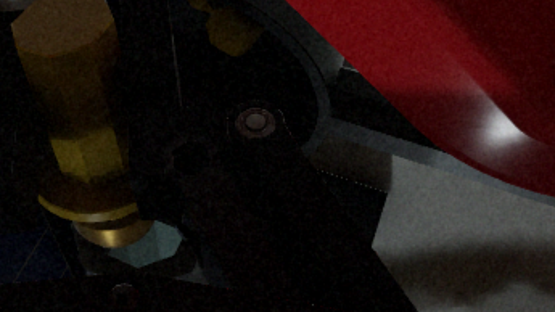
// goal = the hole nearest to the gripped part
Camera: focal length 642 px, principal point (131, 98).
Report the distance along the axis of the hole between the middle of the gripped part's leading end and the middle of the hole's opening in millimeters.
3.9 mm
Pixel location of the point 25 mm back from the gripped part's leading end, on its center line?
(95, 138)
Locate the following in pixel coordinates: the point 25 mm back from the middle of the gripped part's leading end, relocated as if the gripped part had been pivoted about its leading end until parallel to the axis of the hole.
(99, 149)
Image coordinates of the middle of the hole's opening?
(140, 219)
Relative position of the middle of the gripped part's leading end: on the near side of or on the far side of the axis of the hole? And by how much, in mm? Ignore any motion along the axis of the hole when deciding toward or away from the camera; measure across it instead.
near side, 0.4 mm
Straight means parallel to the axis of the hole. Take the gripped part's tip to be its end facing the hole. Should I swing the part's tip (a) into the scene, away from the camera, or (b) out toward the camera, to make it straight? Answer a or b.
a
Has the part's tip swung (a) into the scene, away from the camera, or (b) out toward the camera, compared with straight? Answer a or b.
b
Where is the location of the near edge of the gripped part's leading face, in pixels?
(126, 250)
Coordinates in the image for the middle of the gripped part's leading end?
(118, 217)
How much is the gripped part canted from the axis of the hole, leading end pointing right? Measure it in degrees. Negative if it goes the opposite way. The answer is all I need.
1
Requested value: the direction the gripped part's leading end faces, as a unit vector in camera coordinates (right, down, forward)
[0.15, 0.70, 0.70]
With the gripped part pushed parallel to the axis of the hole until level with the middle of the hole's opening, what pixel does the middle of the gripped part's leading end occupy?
(121, 226)
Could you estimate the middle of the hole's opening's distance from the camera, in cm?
13.9 cm
